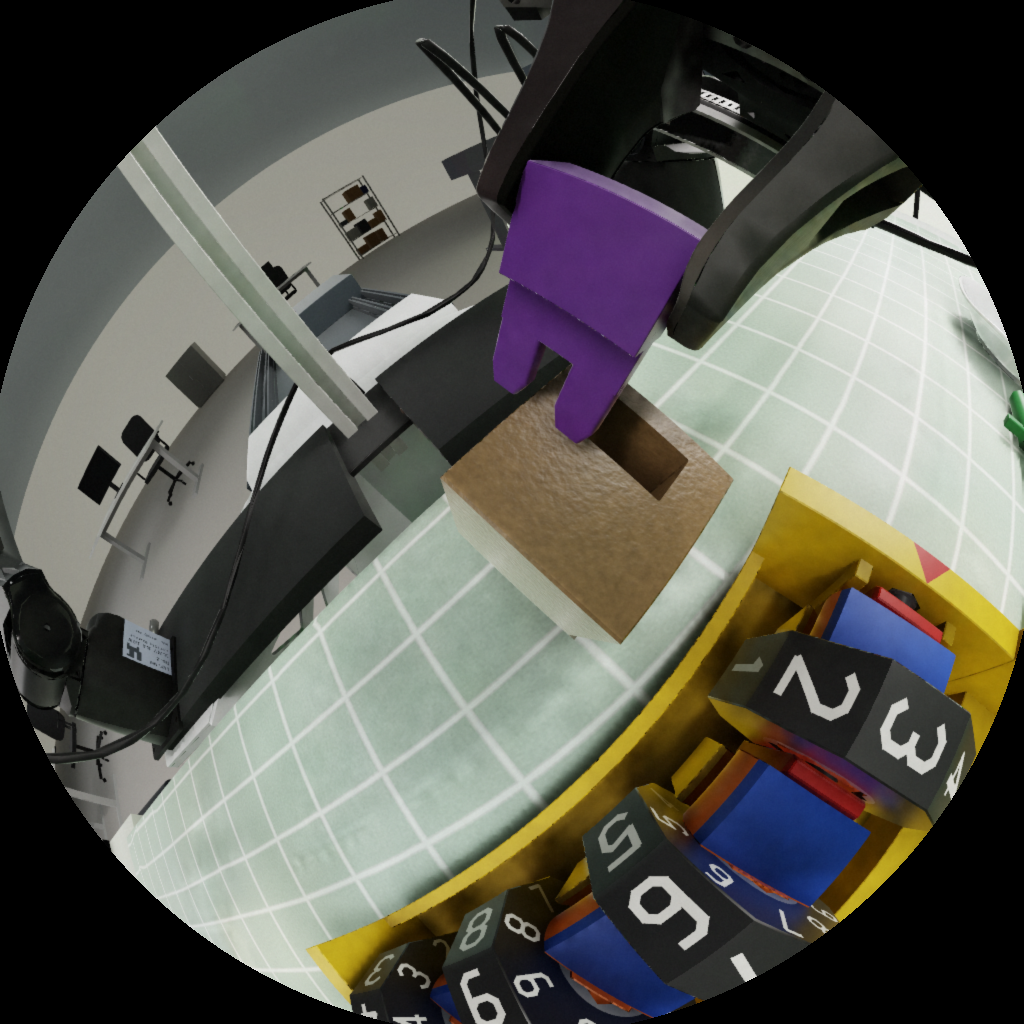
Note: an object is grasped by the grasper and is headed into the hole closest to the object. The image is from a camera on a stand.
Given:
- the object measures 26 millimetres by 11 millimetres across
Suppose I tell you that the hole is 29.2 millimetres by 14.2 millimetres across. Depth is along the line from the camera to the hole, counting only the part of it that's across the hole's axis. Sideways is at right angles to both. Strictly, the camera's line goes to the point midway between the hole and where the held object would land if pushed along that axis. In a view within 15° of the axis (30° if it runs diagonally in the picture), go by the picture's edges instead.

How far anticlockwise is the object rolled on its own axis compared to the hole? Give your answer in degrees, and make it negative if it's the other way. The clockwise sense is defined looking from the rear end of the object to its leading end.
1
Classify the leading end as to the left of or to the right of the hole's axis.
left
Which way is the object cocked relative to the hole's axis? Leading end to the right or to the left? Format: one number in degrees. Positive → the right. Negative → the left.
-3
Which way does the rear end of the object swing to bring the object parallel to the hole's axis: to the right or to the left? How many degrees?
3° left
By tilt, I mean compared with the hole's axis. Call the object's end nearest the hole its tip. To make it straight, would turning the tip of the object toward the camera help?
No
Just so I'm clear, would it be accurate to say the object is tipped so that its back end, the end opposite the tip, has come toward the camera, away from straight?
No
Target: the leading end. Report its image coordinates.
x=537, y=407
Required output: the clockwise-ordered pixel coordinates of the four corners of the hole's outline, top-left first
x=558, y=413, x=595, y=379, x=689, y=460, x=659, y=501
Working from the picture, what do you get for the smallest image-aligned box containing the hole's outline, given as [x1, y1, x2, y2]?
[558, 379, 689, 501]
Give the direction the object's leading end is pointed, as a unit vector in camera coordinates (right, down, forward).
[-0.20, 0.42, 0.88]
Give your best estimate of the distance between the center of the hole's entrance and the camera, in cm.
8.3 cm
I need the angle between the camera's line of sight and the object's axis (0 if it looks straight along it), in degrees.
45
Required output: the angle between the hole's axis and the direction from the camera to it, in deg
36
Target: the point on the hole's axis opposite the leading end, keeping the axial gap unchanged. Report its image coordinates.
x=631, y=430
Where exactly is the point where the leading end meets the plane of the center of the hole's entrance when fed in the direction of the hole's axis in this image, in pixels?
x=536, y=415
